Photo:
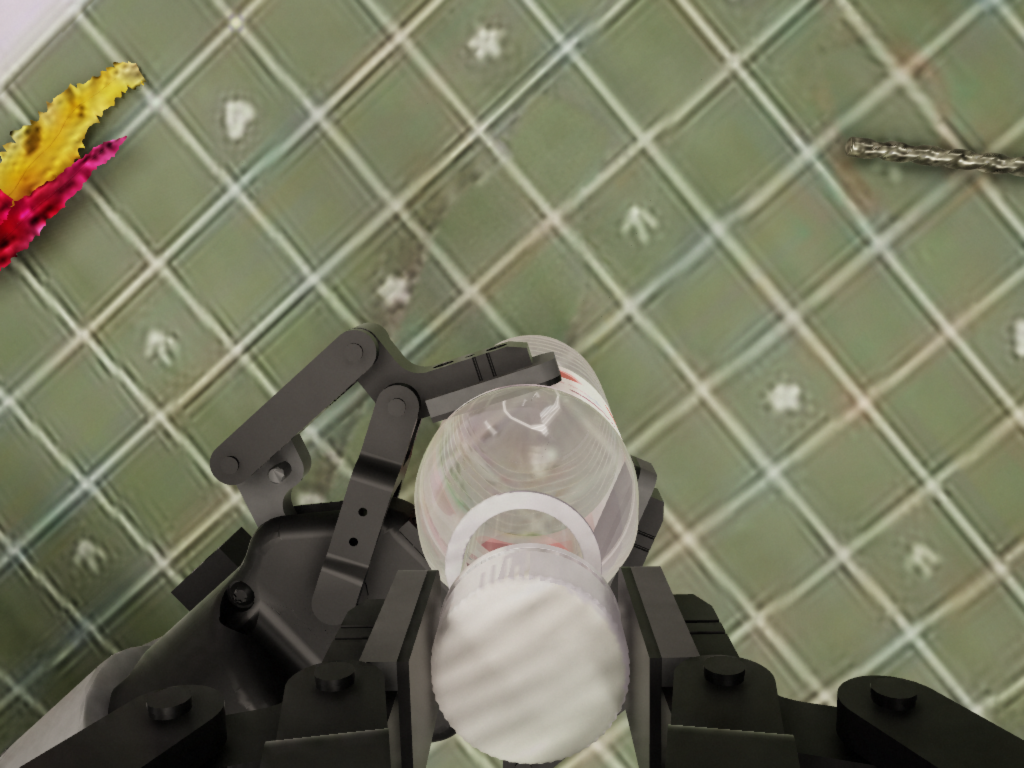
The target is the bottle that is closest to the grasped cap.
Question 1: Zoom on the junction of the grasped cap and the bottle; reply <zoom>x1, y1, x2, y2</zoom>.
<zoom>300, 368, 700, 768</zoom>
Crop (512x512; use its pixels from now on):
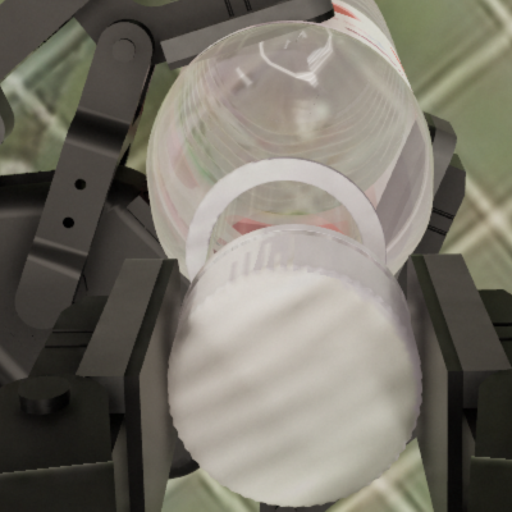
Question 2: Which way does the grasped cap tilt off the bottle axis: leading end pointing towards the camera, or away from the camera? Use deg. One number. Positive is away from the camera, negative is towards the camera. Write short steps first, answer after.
Leading end at (294, 336)
10 mm back along its center line: (294, 369)
If it were straight, that would be at (294, 369)
The difference has a component of 0.2 px away from the camera
At about 7.53 px/mm, that's 0.2 / 7.53 = 0.0 mm
Its tail end leans asin(0.0 / 10) = 0° that way
So: 0
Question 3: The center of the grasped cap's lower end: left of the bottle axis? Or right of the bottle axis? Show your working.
Leading end at (294, 336), bottle at (285, 255)
Gap along the axis ≈ 37.2 mm
Pushed straight on, it lands at (296, 241)
Its miss has a component of 10.4 px right
Scale that way ≈ 6.04 px/mm
Offset = 10.4 / 6.04 = 1.7 mm
So: Right
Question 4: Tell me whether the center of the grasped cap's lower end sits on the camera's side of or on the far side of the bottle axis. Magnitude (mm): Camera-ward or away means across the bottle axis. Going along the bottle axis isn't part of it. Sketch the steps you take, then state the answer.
Leading end at (294, 336), bottle at (285, 255)
Gap along the axis ≈ 37.2 mm
Pushed straight on, it lands at (296, 241)
Its miss has a component of 14.4 px towards the camera
Scale that way ≈ 5.79 px/mm
Offset = 14.4 / 5.79 = 2.5 mm
So: 2.5 mm to the camera's side
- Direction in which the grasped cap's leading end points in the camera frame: [0.02, -0.15, 0.99]
